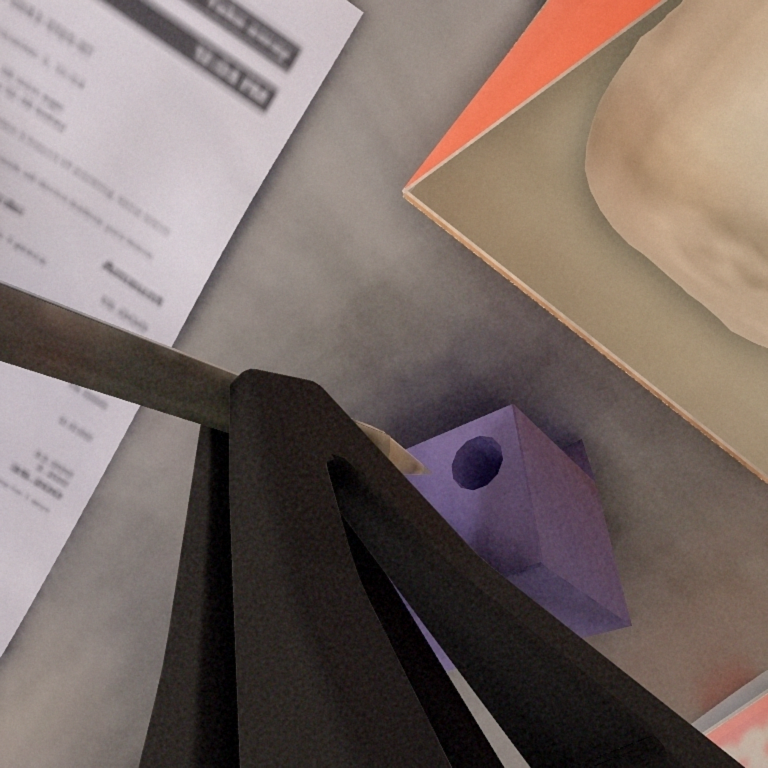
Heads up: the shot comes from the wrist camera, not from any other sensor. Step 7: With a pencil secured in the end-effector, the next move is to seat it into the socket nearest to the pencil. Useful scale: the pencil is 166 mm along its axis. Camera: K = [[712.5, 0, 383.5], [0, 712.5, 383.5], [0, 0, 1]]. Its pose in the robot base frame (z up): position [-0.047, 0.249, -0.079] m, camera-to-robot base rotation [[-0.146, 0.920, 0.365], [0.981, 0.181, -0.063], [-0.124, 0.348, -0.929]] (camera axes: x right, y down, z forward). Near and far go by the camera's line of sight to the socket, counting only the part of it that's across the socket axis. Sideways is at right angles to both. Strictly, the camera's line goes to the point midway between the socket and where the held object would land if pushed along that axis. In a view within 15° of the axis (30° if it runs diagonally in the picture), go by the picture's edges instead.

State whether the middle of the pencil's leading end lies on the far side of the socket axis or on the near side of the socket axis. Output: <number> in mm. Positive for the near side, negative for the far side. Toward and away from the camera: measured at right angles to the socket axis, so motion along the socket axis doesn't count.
-1.1
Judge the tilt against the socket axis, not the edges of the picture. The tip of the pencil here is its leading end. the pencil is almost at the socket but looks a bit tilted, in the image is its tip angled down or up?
its tip is angled up.
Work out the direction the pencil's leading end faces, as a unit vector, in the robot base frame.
[0.44, 0.65, -0.62]
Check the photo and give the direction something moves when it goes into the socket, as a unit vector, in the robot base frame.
[0.59, 0.63, -0.51]
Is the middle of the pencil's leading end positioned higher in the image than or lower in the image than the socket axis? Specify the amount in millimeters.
6.2 mm lower
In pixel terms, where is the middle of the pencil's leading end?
(433, 474)
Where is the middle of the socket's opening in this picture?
(476, 462)
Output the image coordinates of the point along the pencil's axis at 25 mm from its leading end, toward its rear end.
(332, 438)
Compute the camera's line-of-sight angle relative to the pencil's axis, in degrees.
39.8
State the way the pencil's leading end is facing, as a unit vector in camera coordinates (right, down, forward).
[0.65, 0.30, 0.69]
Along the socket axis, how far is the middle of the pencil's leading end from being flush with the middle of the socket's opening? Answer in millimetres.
6.0 mm
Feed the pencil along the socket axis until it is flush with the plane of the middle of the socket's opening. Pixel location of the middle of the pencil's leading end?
(452, 487)
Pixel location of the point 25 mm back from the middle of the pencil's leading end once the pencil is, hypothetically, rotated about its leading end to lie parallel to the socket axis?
(343, 409)
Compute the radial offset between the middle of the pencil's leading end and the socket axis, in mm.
6.3
